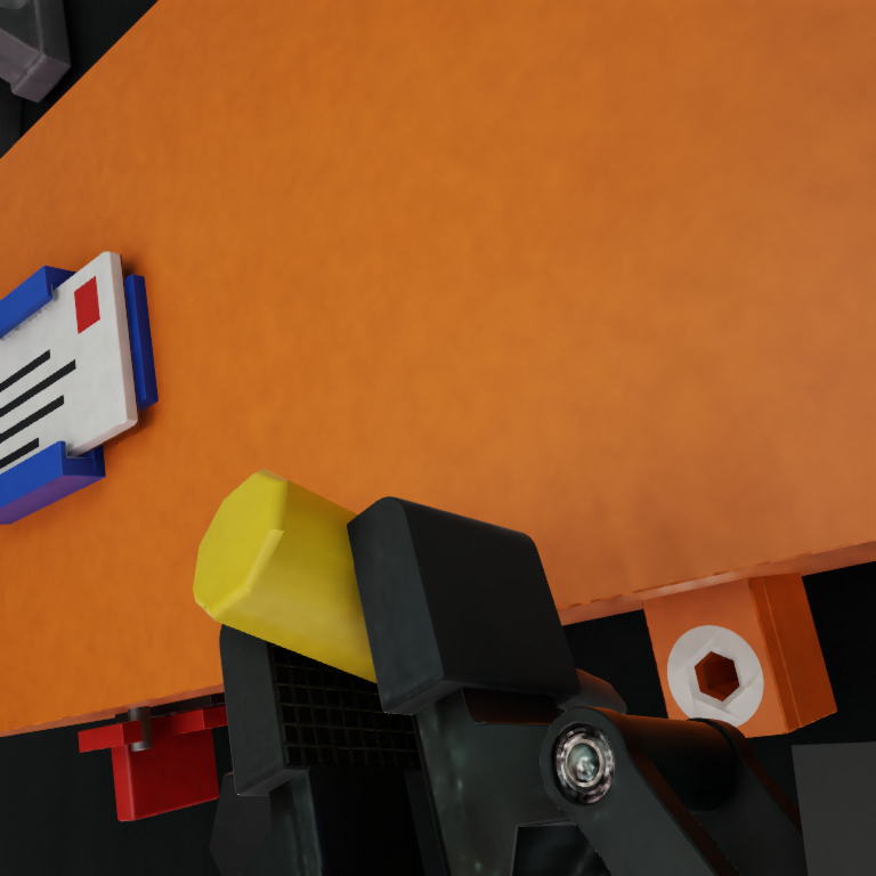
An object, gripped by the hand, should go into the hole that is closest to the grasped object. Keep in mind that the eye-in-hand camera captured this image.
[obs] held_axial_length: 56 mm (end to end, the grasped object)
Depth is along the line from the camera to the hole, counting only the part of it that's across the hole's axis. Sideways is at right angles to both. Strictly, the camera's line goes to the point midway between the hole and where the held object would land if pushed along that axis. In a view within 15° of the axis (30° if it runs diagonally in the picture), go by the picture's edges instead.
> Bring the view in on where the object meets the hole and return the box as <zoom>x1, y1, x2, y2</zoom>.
<zoom>550, 560, 860, 870</zoom>
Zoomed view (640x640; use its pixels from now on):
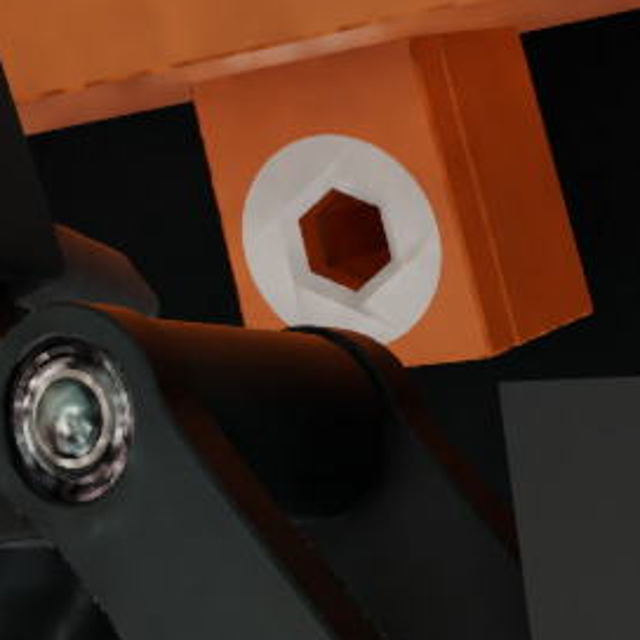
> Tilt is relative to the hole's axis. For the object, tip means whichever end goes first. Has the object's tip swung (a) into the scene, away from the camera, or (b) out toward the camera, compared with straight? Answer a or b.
b
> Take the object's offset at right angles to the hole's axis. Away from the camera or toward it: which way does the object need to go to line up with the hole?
away
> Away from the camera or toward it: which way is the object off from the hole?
toward
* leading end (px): (145, 311)
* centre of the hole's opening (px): (338, 241)
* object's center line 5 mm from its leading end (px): (91, 287)
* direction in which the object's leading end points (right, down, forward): [0.73, 0.43, 0.52]
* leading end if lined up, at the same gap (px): (118, 303)
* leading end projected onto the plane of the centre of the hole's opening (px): (363, 248)
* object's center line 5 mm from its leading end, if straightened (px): (101, 324)
